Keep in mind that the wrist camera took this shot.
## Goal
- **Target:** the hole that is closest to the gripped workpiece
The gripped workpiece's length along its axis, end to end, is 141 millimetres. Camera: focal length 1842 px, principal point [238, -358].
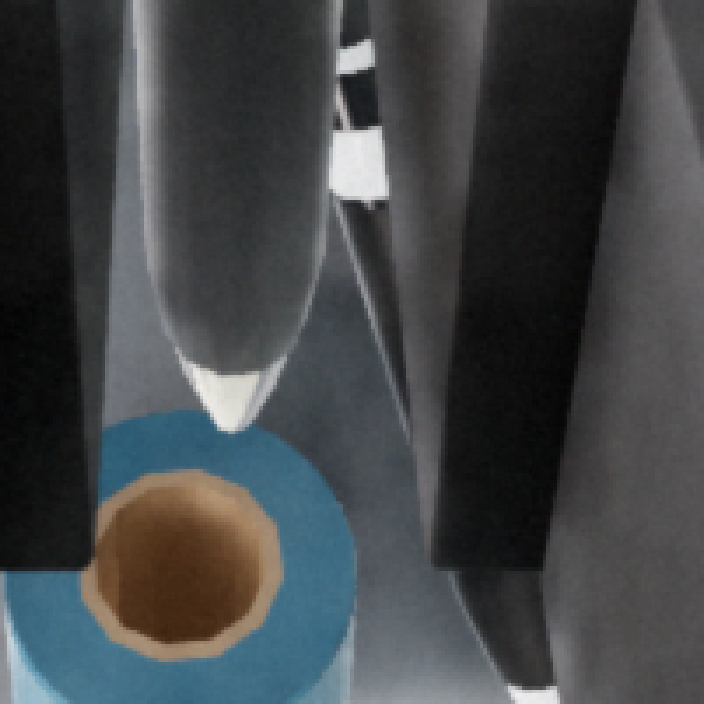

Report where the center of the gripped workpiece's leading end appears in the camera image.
[232, 418]

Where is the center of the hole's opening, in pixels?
[180, 561]

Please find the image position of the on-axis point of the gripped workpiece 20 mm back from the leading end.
[234, 255]

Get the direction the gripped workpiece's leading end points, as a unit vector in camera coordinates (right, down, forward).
[-0.01, 0.77, 0.64]

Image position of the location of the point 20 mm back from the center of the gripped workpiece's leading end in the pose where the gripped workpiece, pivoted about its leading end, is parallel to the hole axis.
[234, 209]

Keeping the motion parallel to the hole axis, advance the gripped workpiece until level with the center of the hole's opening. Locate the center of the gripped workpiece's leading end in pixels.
[231, 560]

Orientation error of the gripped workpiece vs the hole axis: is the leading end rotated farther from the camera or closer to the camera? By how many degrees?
10 deg farther

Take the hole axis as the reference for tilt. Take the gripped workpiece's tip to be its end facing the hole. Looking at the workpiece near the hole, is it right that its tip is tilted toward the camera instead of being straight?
No
